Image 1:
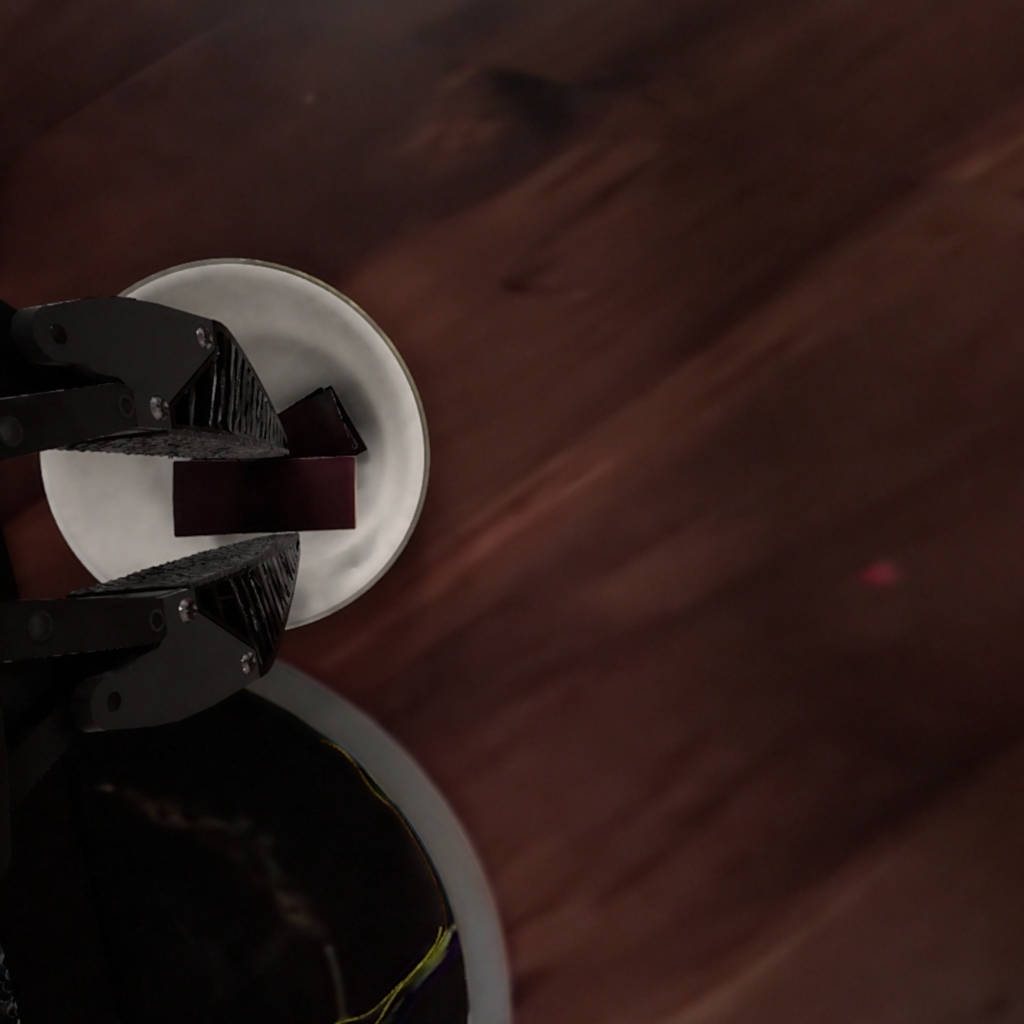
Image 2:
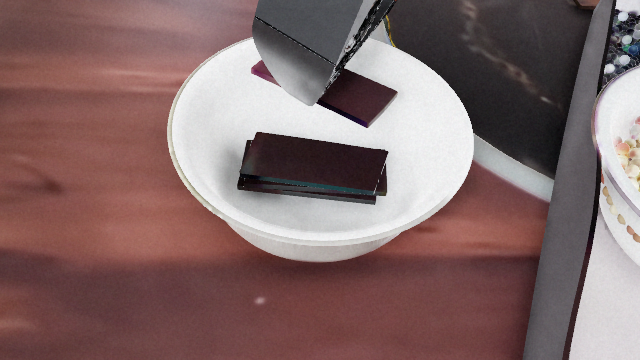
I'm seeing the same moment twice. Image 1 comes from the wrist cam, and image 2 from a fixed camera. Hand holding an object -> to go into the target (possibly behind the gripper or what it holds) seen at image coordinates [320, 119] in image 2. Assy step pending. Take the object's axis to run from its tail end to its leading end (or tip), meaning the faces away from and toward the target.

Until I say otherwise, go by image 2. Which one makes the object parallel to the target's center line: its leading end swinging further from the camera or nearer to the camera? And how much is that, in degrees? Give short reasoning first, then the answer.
If it were straight, the object would be seen about 50° from end-on
It's seen about 50° from end-on
Its tail end leans 50 - 50 = 0°
Answer: 0°

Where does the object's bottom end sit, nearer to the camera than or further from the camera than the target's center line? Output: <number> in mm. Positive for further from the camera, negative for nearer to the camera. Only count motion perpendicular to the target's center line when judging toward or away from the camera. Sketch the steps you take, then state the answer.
Image 2: leading end at (323, 84), target at (320, 119)
Image 1: leading end at (267, 496), target at (241, 449)
Let g be the gap along the axis, d the offset away from image 2's camera, and s the offset to the right in image 2
s ≈ -0.2 mm
In image 2 it looks 13.2 mm out along the axis: 0.73 g + 0.69 d = 13.2
In image 1 it looks -8.4 mm out along the axis: 0.26 g - 0.58 d + 0.78 s = -8.4
Solving: g = 3.3 mm, d = 15.7 mm
Answer: 15.7

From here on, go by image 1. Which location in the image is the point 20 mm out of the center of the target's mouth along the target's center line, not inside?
(220, 447)

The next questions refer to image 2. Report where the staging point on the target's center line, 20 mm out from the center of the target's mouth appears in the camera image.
(324, 76)

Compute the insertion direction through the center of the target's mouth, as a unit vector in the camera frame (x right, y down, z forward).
[-0.06, 0.65, 0.76]

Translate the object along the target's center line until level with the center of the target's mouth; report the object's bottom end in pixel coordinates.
(322, 91)

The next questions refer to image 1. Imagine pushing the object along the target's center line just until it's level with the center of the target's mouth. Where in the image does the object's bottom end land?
(270, 495)
